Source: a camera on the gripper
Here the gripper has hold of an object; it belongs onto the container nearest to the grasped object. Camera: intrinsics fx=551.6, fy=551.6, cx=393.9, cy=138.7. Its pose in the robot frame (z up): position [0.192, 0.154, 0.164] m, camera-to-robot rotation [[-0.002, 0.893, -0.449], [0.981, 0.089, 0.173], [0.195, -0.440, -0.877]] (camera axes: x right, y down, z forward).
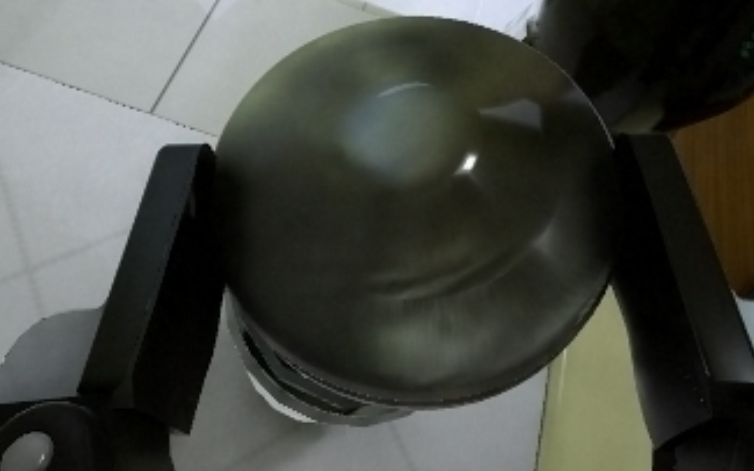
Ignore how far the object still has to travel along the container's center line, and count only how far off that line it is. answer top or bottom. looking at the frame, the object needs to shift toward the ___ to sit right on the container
bottom

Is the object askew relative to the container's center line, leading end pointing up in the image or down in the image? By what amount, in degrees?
Down, 6°

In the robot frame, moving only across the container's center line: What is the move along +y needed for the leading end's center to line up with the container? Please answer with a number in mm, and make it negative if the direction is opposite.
-2.4

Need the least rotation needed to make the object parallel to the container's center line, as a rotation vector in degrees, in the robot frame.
[-14, 6, 0]

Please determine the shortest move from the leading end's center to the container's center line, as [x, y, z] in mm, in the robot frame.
[2.6, -2.4, 0.0]

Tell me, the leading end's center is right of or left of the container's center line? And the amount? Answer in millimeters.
Right, 2.4 mm

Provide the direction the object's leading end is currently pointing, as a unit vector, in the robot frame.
[0.10, 0.24, -0.97]

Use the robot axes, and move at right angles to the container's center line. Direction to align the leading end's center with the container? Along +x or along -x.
+x

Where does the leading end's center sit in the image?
[413, 200]

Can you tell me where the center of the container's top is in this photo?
[369, 262]

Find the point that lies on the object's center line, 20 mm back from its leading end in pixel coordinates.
[411, 140]

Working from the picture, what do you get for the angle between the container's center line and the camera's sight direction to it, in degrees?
16°

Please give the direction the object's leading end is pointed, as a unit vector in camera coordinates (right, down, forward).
[0.05, 0.54, 0.84]

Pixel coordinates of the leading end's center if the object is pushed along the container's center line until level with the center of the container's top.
[379, 251]

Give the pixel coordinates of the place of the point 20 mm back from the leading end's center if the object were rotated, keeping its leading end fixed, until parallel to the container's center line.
[444, 153]
